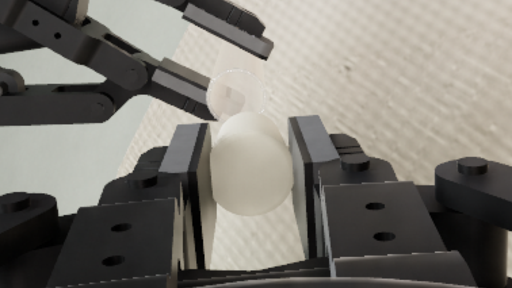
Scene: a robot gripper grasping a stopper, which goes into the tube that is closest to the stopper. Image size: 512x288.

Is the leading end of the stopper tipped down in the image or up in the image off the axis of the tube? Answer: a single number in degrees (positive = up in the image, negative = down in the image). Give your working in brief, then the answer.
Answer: Leading end at (249, 141)
30 mm back along its center line: (250, 175)
If it were straight, that would be at (248, 178)
The difference has a component of 2.9 px up in the image
At about 4.45 px/mm, that's 2.9 / 4.45 = 0.7 mm
Its tail end leans asin(0.7 / 30) = 1° that way, so its leading end points down in the image
Answer: -1
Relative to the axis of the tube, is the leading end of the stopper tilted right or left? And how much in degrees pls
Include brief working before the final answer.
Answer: Leading end at (249, 141)
30 mm back along its center line: (250, 175)
If it were straight, that would be at (248, 178)
The difference has a component of 1.7 px right
At about 4.71 px/mm, that's 1.7 / 4.71 = 0.4 mm
Its tail end leans asin(0.4 / 30) = 1° that way, so its leading end points left
Answer: Left, 1°
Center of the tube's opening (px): (236, 98)
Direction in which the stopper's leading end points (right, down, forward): [-0.12, -0.21, 0.97]
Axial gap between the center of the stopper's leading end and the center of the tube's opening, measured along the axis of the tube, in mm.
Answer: Can't tell exactly when looking along the axis: about 57 to 82 mm. A look from the side would settle it.
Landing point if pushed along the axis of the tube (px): (250, 94)
